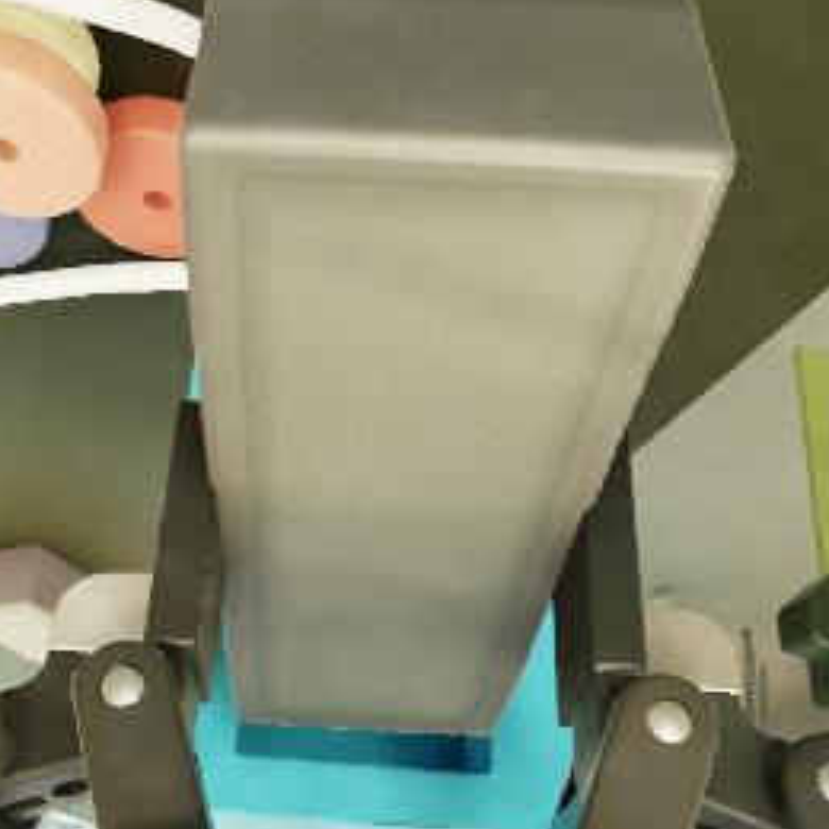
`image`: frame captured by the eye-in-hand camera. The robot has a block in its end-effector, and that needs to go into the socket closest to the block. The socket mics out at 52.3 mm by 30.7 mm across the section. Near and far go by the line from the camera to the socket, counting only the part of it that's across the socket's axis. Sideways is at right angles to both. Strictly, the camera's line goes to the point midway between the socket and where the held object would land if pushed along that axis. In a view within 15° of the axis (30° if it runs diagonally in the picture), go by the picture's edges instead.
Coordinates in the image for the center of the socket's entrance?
x=367, y=691

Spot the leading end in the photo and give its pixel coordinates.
x=366, y=665

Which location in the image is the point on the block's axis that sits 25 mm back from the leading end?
x=375, y=601

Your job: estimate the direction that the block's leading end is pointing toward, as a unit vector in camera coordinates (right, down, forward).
[-0.03, 0.52, 0.85]

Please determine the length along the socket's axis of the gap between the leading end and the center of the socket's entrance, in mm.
6.6 mm

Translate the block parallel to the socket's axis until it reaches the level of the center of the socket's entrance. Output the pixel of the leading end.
x=362, y=675

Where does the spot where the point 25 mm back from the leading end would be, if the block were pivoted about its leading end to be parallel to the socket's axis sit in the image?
x=385, y=624

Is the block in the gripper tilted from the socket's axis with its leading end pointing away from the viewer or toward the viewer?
toward

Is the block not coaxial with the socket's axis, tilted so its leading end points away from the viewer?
no

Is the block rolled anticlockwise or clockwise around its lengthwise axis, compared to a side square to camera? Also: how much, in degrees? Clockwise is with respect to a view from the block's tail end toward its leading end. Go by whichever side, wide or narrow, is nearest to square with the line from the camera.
anticlockwise, 5.9°

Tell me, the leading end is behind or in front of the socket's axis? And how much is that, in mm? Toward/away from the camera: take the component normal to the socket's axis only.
behind, 2.7 mm

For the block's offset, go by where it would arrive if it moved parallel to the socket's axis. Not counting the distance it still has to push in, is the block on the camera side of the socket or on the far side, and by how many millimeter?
On the far side, 2.7 mm.

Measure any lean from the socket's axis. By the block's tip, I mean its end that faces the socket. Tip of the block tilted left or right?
Right

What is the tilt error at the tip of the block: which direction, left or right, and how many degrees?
Right, 7.8°
